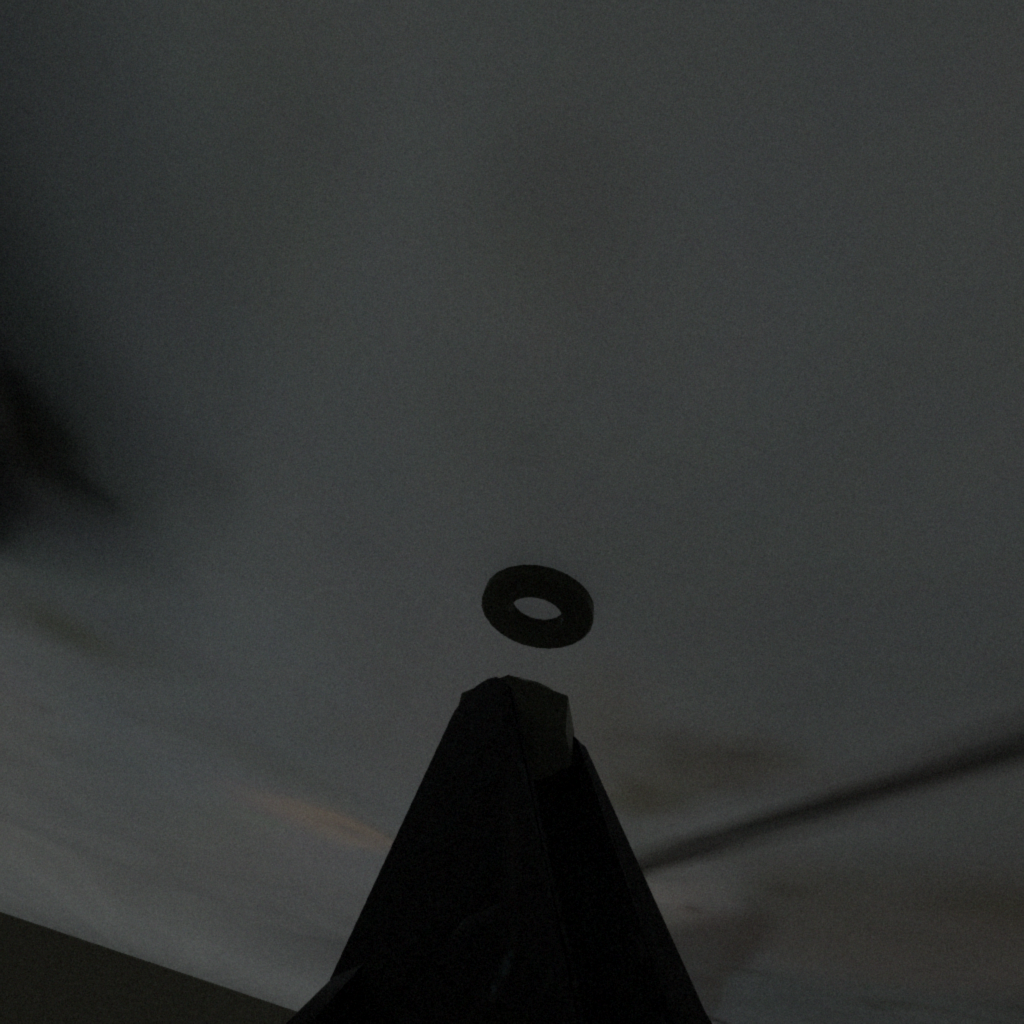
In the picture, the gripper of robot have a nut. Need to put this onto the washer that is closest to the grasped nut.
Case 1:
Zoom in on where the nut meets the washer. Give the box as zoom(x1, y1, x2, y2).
zoom(370, 510, 670, 810)
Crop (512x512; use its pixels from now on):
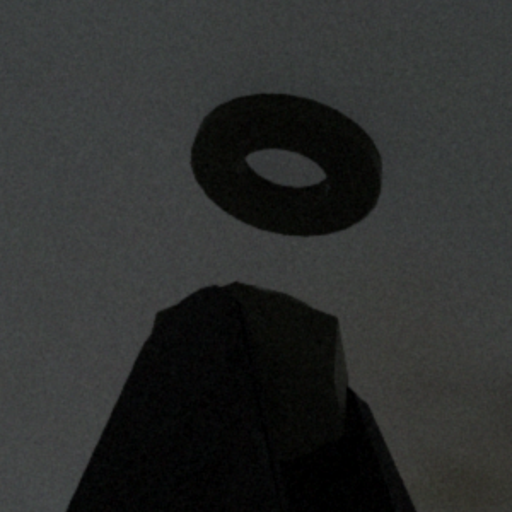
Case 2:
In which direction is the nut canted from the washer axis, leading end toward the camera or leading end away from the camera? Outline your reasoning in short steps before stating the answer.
If it were straight, the nut would be seen about 62° from end-on
It's seen about 58° from end-on
Its tail end leans 62 - 58 = 4° toward the camera, so its leading end points away from the camera
Answer: Away
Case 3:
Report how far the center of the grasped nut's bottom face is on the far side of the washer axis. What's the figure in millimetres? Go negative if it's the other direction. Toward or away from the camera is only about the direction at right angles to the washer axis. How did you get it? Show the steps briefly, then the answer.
Leading end at (255, 336), washer at (282, 180)
Gap along the axis ≈ 14.3 mm
Pushed straight on, it lands at (286, 191)
Its miss has a component of 10.8 px away from the camera
Scale that way ≈ 6.81 px/mm
Offset = 10.8 / 6.81 = 1.6 mm
Answer: 1.6
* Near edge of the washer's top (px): (296, 116)
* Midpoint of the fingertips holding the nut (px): (259, 335)
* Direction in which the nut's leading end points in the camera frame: [0.14, -0.59, 0.80]
